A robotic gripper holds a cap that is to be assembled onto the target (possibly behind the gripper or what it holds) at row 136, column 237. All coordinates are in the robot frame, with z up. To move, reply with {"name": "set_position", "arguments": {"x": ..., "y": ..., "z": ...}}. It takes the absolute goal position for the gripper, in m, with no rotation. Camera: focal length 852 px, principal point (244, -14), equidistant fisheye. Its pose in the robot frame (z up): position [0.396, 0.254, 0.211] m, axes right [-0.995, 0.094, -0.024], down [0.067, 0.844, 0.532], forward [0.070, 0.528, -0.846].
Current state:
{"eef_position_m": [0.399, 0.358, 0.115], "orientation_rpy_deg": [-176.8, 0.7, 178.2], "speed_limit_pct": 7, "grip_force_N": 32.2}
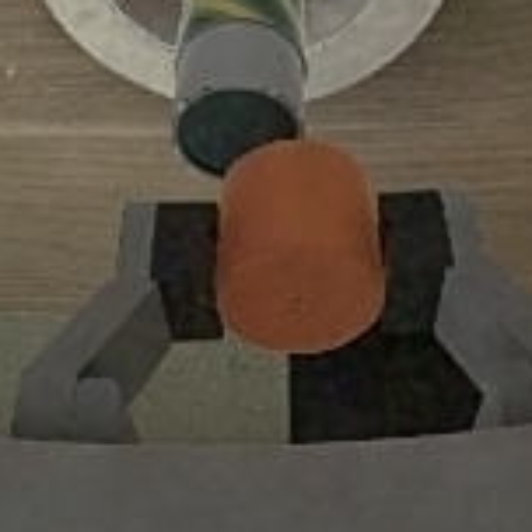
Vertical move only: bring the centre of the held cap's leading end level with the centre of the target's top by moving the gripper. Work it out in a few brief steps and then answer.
Now at [0.399, 0.358, 0.115]
Move by [0.000, 0.000, -0.011]
x: 0.399 + 0.000 = 0.399
y: 0.358 + 0.000 = 0.358
z: 0.115 - 0.011 = 0.104
Final answer: {"name": "set_position", "arguments": {"x": 0.399, "y": 0.358, "z": 0.104}}
